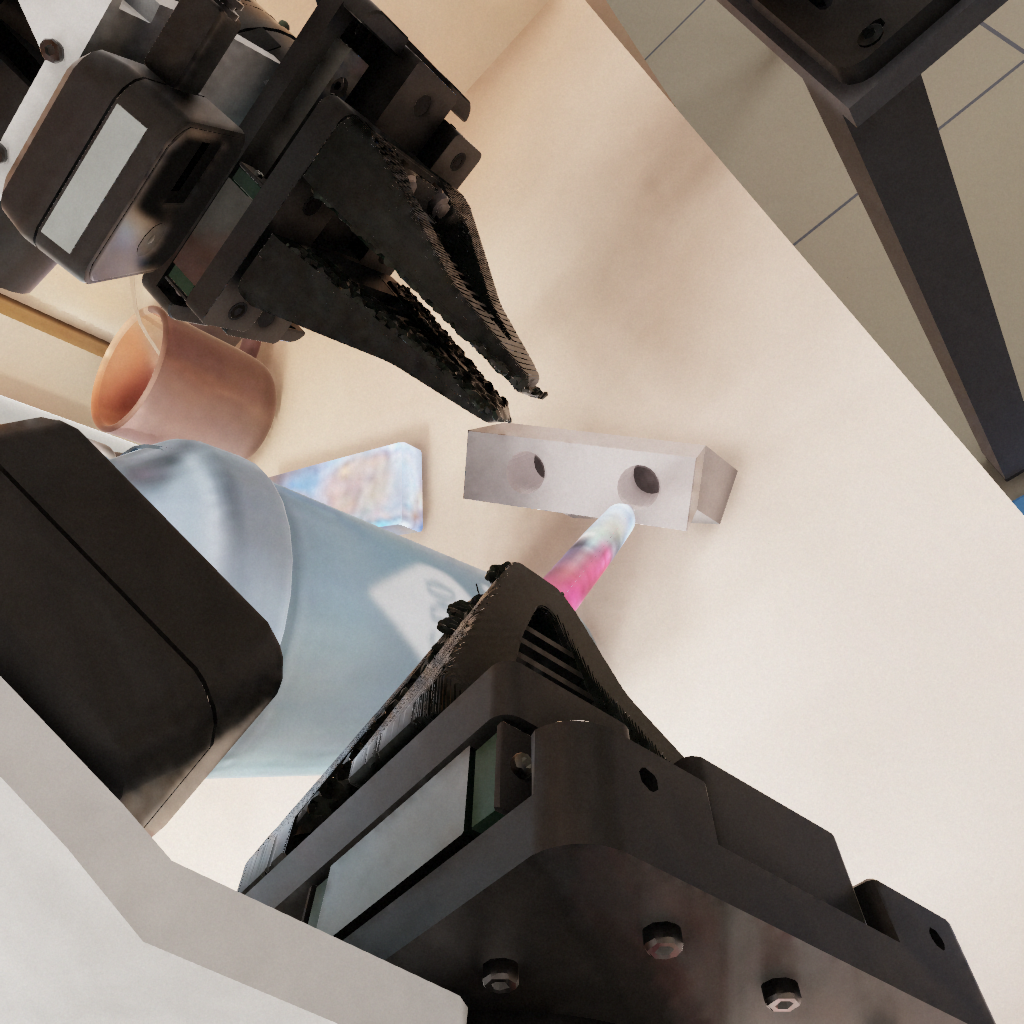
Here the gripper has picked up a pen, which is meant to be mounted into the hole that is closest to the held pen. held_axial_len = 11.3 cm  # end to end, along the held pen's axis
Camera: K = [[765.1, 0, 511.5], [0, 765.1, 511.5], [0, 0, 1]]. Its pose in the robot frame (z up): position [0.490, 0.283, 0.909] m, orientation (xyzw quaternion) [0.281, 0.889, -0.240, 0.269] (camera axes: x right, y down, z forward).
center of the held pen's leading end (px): (627, 510)
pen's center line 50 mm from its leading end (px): (587, 559)
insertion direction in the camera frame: [0.30, -0.18, 0.94]
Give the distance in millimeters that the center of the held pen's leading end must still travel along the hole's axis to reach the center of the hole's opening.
Can't tell exactly when looking along the axis: probably 0 to 17 mm. A side view would settle it.
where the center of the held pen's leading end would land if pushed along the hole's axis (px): (629, 508)
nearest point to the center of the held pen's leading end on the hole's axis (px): (636, 489)
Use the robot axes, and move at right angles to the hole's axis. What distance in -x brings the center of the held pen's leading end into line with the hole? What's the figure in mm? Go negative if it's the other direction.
7.0
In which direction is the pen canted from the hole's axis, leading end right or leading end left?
right
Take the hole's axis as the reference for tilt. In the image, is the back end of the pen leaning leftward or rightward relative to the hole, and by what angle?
Leftward, 3°
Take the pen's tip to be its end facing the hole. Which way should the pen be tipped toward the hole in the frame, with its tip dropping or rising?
dropping
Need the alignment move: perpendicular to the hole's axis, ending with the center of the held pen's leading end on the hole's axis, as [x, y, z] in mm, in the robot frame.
[-7.0, -2.9, 2.0]
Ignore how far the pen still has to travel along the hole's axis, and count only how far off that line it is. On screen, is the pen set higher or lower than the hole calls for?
lower
